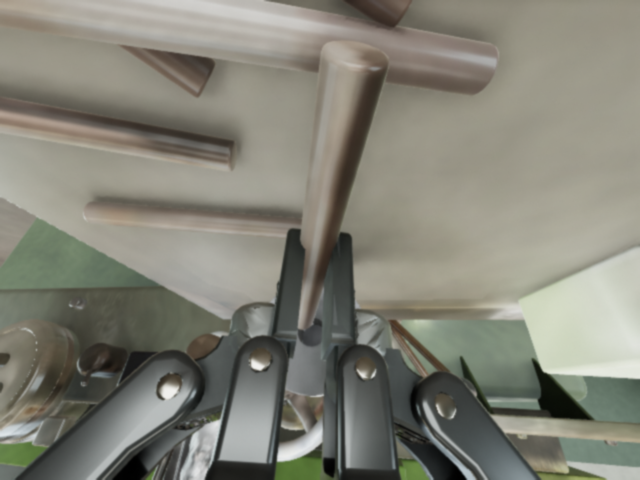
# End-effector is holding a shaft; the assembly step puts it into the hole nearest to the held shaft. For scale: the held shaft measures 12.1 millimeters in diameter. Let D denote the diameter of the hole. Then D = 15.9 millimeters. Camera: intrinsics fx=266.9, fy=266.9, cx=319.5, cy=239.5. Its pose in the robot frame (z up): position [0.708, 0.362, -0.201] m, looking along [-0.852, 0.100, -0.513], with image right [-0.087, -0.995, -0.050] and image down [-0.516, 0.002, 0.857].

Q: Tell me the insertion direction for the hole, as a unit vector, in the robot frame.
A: [-1.00, 0.00, 0.00]

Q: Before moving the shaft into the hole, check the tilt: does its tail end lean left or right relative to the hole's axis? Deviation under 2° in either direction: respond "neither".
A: right

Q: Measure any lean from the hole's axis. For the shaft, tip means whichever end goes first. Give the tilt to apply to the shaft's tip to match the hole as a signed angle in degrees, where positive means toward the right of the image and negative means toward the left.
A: +12°

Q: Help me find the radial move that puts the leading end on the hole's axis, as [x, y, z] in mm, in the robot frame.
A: [0.0, -4.1, 4.1]

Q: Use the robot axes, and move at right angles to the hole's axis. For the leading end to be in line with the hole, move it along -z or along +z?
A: +z

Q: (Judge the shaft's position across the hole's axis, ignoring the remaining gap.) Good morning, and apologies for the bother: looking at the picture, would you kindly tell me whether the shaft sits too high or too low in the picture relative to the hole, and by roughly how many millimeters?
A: Too high, by 4.3 mm

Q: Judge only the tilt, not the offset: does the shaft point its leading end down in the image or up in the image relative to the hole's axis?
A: down

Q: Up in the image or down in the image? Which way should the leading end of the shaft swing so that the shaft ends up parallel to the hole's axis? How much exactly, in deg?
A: 6° up
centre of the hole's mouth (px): (311, 331)
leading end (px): (302, 319)
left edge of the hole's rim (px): (297, 331)
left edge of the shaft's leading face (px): (291, 318)
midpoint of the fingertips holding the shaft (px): (317, 245)
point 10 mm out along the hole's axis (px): (309, 327)
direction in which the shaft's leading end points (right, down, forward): [-0.13, 0.60, 0.79]
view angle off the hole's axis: 14°

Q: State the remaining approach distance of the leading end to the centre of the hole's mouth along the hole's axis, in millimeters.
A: Unclear when looking along the axis: about 4 to 21 mm. A look from the side would help.
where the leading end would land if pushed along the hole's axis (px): (305, 324)
